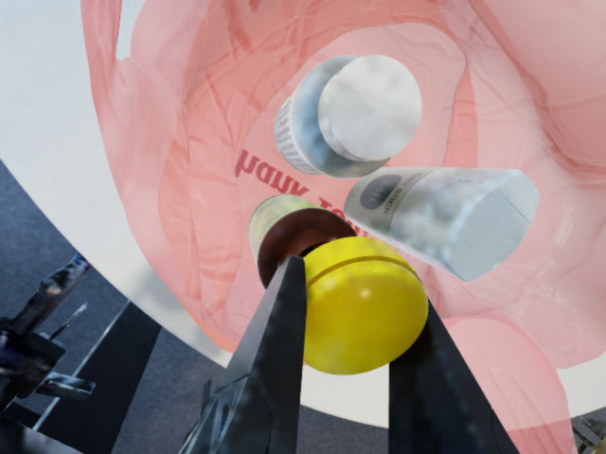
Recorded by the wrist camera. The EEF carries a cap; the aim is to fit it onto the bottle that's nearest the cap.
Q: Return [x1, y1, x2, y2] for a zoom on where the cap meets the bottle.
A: [200, 170, 450, 420]
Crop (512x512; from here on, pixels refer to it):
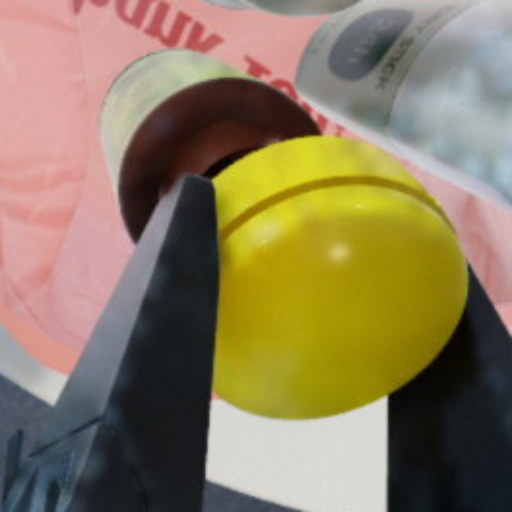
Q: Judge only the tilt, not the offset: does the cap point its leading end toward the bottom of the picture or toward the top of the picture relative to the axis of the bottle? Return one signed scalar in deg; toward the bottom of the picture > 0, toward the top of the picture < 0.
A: -17
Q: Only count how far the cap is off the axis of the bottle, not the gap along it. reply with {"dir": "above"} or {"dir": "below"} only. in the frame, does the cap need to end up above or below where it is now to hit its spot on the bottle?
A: {"dir": "below"}
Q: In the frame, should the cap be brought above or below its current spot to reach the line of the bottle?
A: Below
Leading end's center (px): [300, 251]
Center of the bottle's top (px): [260, 225]
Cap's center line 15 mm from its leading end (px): [335, 324]
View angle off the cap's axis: 43°
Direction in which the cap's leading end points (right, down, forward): [-0.19, -0.46, 0.87]
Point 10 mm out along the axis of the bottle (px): [276, 245]
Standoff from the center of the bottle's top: 26 mm
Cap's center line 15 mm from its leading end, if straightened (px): [339, 295]
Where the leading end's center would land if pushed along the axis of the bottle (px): [253, 198]
